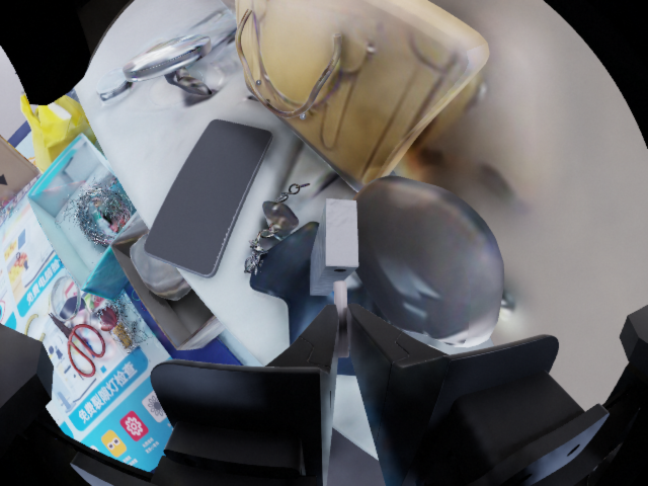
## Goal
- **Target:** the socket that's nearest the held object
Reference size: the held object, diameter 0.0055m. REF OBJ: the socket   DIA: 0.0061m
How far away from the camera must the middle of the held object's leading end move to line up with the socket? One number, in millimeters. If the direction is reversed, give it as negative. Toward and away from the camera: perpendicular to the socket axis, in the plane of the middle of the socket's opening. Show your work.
Leading end at x=340, y=282, socket at x=340, y=270
Gap along the axis ≈ 6.3 mm
Pushed straight in, it lands at x=340, y=268
Its miss has a component of 2.5 px nearer to the camera
Scale that way ≈ 0.49 px/mm
Offset = 2.5 / 0.49 = 5.1 mm
=> 5.1
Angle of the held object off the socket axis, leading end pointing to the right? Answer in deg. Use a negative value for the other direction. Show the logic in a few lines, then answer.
Leading end at x=340, y=282
30 mm back along its center line: x=342, y=351
If it were straight, that would be at x=339, y=350
The difference has a component of 2.2 px to the right
At about 2.39 px/mm, that's 2.2 / 2.39 = 0.9 mm
Its back end leans asin(0.9 / 30) = 2° that way, so its leading end points to the left
=> -2
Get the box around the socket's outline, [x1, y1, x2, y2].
[333, 269, 347, 271]
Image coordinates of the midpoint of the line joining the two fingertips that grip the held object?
x=339, y=316
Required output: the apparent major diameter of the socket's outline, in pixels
14 px
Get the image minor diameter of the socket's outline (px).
3 px
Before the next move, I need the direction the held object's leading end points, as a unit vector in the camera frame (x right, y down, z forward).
[-0.01, -0.92, 0.40]
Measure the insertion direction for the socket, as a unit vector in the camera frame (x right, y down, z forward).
[0.01, -0.95, 0.32]
